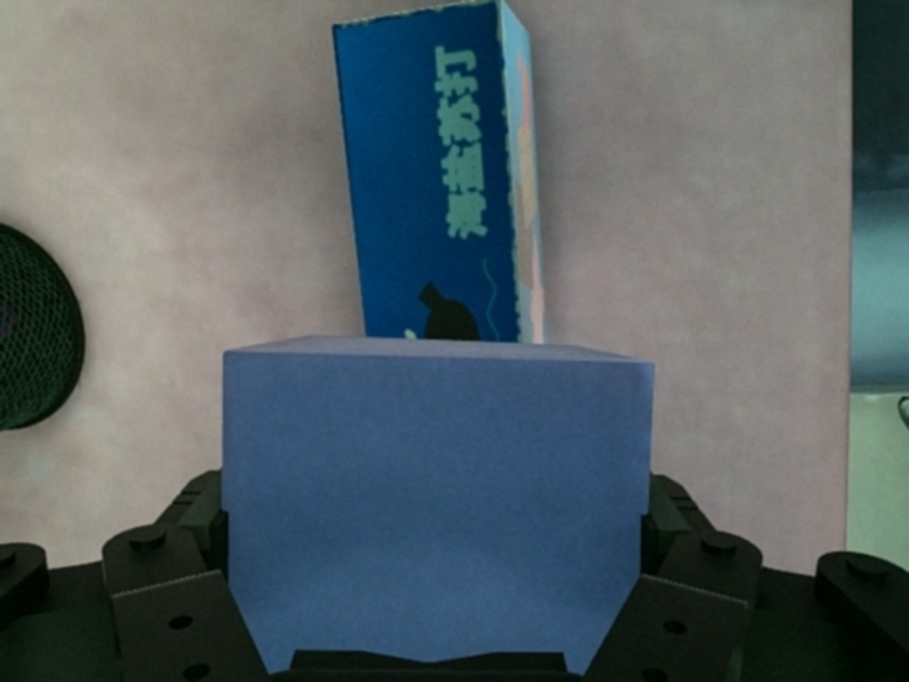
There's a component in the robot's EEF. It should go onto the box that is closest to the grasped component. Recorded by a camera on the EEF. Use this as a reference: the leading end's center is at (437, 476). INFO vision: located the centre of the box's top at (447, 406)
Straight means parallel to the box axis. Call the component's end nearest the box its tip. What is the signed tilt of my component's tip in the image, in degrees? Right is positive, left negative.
-12°

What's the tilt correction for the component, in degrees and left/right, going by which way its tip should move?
12° right

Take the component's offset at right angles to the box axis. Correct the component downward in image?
No

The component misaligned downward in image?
Yes
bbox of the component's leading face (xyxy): [298, 334, 578, 615]

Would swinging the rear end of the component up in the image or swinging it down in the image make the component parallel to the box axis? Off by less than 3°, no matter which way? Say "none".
down

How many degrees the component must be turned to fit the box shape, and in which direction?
6° counterclockwise

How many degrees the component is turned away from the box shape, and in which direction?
6° clockwise
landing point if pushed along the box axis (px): (453, 449)
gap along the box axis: 20 mm
